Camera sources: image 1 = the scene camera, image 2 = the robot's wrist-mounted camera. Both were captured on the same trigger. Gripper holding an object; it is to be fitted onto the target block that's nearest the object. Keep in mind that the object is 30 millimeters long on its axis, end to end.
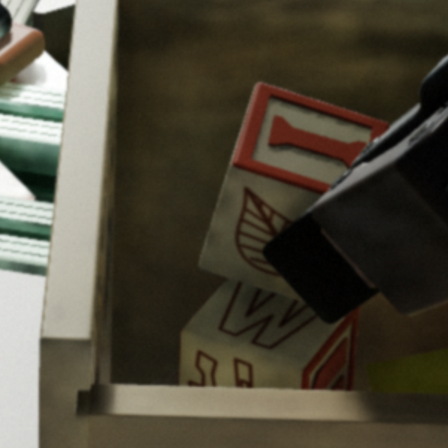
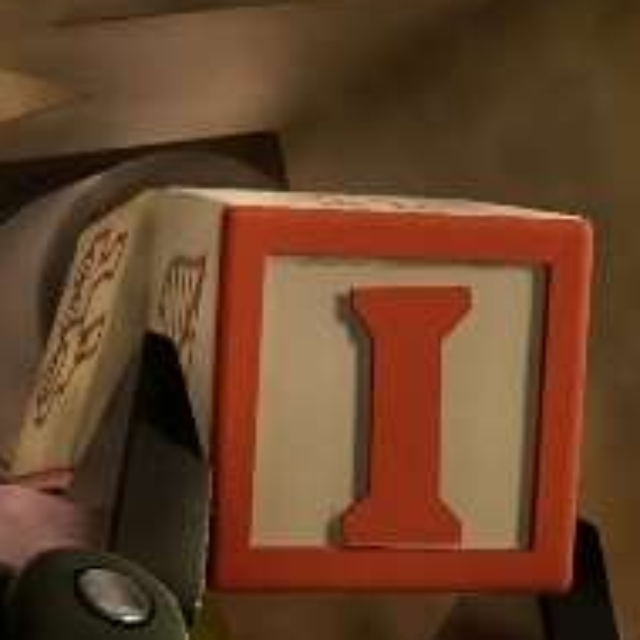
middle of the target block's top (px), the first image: (271, 313)
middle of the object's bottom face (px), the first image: (276, 247)
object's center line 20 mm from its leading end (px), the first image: (300, 178)
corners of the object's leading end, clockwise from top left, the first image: (223, 183), (353, 224), (332, 313), (196, 270)
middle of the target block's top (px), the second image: (248, 370)
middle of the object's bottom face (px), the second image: (307, 356)
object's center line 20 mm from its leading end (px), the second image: (366, 387)
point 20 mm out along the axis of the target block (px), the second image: (317, 351)
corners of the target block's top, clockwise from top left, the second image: (150, 180), (419, 275), (345, 560), (64, 472)
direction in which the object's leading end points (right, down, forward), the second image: [-0.18, -0.08, 0.98]
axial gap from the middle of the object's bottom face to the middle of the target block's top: 17.9 mm
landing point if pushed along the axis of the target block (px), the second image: (246, 373)
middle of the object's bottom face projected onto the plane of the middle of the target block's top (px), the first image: (272, 314)

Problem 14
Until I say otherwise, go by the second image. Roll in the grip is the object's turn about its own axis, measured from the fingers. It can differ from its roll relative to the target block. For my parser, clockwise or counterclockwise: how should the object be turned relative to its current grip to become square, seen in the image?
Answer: clockwise

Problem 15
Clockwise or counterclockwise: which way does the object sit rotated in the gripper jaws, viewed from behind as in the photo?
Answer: Counterclockwise

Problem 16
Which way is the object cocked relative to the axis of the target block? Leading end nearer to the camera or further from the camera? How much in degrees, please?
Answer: 9 deg further

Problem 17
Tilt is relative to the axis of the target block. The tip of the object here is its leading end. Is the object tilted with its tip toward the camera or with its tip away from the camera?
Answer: It's tilted 9° with its tip away from the camera.

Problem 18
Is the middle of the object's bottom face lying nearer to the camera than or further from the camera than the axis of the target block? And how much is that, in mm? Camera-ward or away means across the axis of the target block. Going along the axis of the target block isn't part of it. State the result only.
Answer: 0.3 mm nearer

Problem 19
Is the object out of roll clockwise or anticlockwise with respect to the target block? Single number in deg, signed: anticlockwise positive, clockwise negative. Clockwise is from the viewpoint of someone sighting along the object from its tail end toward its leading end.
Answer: 16

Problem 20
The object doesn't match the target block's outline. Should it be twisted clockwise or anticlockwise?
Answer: clockwise

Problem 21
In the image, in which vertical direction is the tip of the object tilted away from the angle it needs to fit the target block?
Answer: Up

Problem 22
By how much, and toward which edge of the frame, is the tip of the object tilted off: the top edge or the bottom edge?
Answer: 11° toward the top edge

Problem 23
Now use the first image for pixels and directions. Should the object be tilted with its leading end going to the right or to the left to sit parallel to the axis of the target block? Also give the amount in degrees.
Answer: 12 deg right

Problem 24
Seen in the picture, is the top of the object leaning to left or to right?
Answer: right

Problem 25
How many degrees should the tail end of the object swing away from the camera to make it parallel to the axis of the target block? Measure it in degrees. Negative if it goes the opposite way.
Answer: 7

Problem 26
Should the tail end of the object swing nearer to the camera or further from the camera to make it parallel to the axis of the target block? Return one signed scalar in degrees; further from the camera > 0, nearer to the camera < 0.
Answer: 7
